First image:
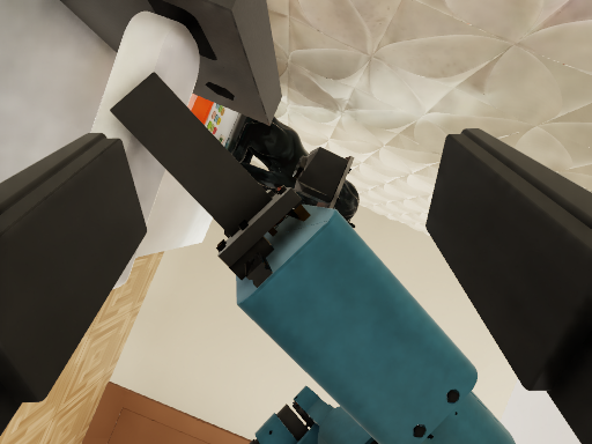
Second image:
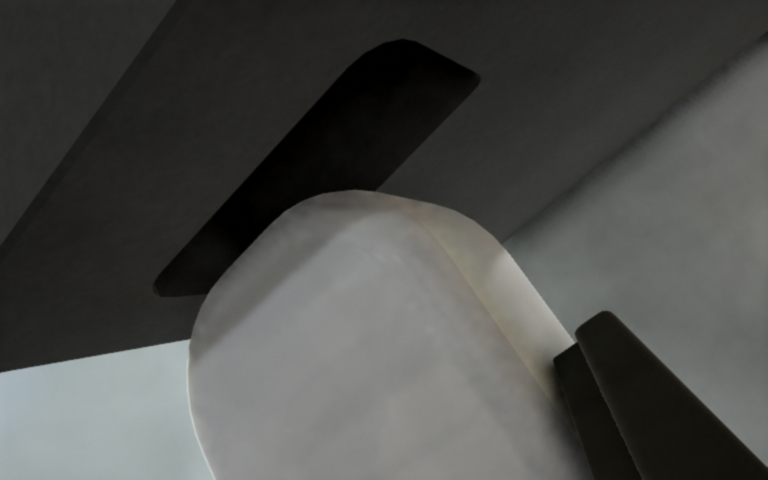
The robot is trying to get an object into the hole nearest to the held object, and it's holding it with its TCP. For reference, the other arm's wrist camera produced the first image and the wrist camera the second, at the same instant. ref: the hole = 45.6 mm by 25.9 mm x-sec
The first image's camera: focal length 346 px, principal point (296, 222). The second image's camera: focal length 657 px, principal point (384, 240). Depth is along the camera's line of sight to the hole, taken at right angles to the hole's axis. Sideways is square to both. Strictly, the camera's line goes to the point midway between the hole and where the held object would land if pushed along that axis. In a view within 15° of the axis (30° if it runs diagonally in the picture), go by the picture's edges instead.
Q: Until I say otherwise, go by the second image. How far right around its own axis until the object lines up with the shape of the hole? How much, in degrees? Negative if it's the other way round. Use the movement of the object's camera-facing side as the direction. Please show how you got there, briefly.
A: Across its leading end, its midline runs from (241, 297) to (344, 192)
Matched to the hole, that would run from (242, 297) to (343, 192)
So it's rolled about 1° right
=> -1
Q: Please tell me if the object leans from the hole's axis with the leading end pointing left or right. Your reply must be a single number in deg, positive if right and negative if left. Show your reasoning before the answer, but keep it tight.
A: Leading end at (290, 247)
20 mm back along its center line: (367, 379)
If it were straight, that would be at (369, 380)
The difference has a component of 1.1 px left
At about 8.46 px/mm, that's 1.1 / 8.46 = 0.1 mm
Its tail end leans asin(0.1 / 20) = 0° that way
=> 0
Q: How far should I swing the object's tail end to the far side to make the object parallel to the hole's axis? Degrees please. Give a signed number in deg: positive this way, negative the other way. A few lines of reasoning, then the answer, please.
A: Leading end at (290, 247)
20 mm back along its center line: (367, 379)
If it were straight, that would be at (369, 380)
The difference has a component of 1.7 px to the near side
At about 1.33 px/mm, that's 1.7 / 1.33 = 1.3 mm
Its tail end leans asin(1.3 / 20) = 4° that way, so its leading end points to the far side
=> 4
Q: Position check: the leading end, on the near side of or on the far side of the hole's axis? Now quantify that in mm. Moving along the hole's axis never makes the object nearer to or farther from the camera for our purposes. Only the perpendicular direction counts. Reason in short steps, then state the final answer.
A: The second image: leading end at (290, 247), hole at (316, 188)
The first image: leading end at (175, 27), hole at (184, 31)
Let g be the gap along the axis, d the offset away from the second image's camera, and s the offset to the right in the second image
s ≈ -6.7 mm
In the second image it looks 4.6 mm out along the axis: 0.91 g + 0.42 d + 0.02 s = 4.6
In the first image it looks -4.3 mm across the axis (right is positive): -1.0 d - 0.05 s = -4.3
Solving: g = 3.1 mm, d = 4.6 mm
=> 4.6 mm to the far side
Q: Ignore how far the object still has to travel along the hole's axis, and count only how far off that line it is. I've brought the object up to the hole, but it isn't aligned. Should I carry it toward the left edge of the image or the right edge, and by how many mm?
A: The right edge, 6.7 mm
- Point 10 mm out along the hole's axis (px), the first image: (176, 50)
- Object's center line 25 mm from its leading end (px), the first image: (158, 77)
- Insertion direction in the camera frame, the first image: [0.39, -0.92, 0.00]
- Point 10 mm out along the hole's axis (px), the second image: (356, 252)
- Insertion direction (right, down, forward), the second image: [-0.52, -0.79, 0.31]
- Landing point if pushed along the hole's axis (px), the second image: (279, 228)
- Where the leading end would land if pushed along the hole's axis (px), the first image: (177, 21)
